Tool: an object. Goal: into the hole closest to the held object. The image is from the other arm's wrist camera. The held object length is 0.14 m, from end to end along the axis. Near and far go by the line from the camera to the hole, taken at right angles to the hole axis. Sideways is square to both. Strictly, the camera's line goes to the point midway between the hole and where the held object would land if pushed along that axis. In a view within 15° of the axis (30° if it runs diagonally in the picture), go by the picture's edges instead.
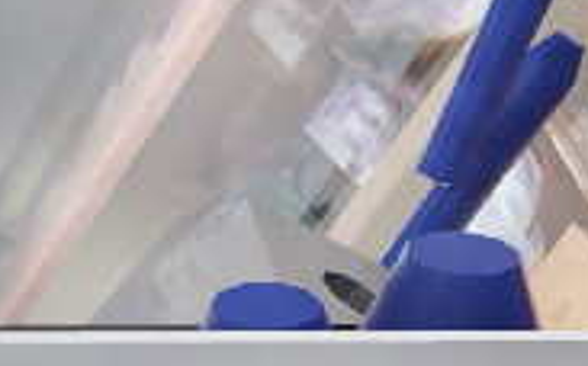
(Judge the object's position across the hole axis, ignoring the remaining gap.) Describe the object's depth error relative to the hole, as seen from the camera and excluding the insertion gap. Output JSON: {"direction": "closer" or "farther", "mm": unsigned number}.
{"direction": "farther", "mm": 4}
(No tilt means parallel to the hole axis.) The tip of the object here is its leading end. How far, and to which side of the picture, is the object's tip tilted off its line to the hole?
11° to the right
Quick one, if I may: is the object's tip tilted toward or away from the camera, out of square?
Toward
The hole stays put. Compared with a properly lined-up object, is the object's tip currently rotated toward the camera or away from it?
The tip is rotated 14° toward the camera.
